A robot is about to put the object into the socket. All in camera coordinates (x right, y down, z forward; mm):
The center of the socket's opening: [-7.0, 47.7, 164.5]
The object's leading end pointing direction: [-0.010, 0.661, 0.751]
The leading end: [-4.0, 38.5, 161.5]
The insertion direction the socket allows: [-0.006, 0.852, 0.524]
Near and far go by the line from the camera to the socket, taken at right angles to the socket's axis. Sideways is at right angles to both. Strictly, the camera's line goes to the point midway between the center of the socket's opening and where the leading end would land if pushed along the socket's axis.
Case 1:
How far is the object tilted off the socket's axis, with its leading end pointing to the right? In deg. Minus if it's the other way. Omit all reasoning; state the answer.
0
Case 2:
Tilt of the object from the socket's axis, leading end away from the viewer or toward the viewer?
Away
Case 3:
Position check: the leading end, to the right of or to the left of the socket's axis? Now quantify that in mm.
Right, 3.1 mm
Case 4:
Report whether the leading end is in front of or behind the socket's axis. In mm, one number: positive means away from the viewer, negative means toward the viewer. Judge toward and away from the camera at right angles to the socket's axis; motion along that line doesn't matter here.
2.2
